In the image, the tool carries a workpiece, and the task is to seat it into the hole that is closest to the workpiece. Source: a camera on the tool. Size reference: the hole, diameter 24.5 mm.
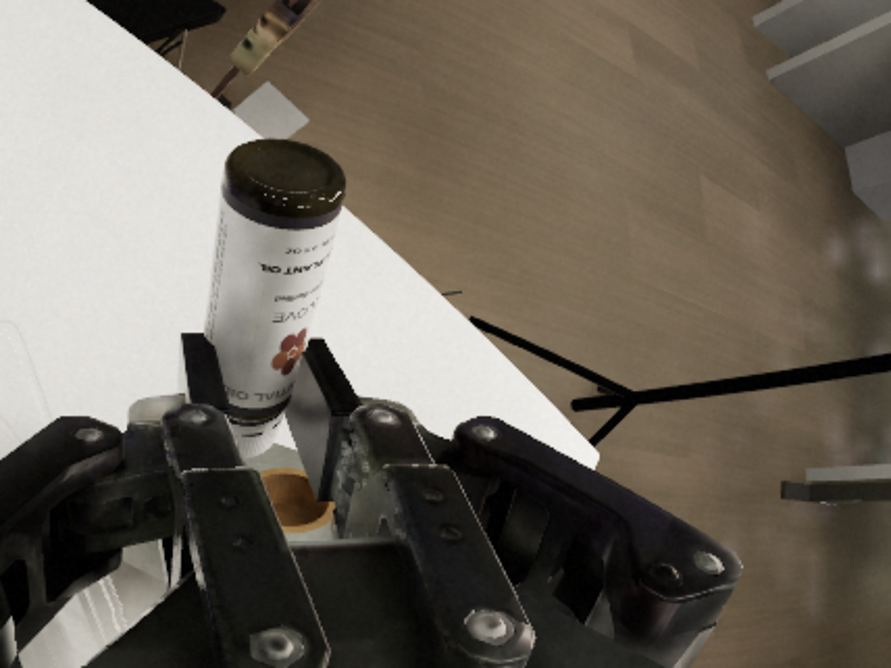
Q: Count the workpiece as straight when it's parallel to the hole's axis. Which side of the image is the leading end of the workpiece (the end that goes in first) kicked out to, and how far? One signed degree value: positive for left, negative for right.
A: 7°
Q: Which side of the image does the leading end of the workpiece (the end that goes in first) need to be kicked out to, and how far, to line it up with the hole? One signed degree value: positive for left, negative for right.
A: -7°
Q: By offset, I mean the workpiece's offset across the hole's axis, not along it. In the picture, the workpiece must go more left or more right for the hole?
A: More right
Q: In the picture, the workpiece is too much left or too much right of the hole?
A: Too much left
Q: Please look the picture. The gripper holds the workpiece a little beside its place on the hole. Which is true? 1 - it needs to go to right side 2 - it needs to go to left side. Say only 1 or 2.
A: 1
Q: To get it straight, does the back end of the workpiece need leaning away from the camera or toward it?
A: Away from the camera
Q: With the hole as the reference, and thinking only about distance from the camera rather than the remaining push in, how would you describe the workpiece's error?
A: Closer to the camera than the target
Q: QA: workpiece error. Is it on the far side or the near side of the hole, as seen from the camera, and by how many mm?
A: Near side, 5 mm
